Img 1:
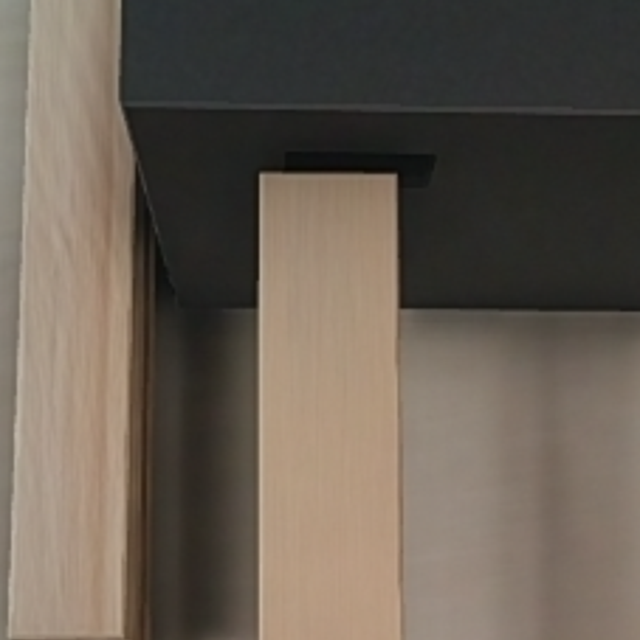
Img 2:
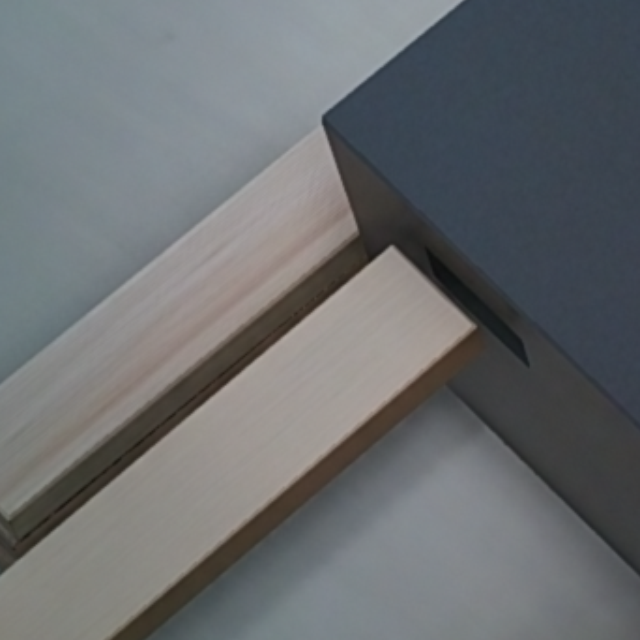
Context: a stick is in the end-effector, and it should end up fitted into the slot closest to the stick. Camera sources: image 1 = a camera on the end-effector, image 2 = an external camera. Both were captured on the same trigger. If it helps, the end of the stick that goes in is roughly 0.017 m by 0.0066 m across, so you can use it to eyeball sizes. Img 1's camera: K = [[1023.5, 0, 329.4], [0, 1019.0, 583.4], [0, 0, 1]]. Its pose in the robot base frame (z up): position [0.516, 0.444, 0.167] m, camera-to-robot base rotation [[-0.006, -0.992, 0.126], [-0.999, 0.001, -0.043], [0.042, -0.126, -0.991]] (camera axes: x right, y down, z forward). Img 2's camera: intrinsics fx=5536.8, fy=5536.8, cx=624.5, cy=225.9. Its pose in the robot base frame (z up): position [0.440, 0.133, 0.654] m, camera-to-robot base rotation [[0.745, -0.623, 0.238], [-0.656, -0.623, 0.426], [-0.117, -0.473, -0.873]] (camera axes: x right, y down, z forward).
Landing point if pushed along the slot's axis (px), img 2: (455, 282)
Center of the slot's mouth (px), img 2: (477, 307)
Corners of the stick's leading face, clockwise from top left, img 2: (392, 242), (479, 325), (488, 349), (402, 265)

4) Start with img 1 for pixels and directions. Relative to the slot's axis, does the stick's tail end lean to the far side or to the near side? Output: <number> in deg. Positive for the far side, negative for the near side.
+1
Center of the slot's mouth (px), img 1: (358, 171)
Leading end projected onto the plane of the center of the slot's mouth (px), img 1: (328, 164)
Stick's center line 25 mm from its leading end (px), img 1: (329, 376)
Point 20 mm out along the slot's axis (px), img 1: (359, 321)
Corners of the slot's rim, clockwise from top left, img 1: (283, 151), (437, 153), (428, 189), (283, 187)
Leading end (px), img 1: (328, 183)

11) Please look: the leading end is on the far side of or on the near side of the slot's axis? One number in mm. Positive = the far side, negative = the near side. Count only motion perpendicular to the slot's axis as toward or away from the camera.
-1.8

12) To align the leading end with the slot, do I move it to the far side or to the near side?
Far side
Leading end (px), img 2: (440, 295)

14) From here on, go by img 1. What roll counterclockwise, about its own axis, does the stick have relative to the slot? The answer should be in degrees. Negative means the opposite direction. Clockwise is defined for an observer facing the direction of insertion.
+1

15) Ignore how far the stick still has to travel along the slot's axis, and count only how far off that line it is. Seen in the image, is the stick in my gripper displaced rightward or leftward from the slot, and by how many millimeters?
Leftward, 3.8 mm

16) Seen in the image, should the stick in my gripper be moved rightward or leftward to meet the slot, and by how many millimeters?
Rightward, 3.8 mm
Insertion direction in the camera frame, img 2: [0.75, -0.62, 0.24]
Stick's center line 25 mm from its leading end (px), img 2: (289, 423)
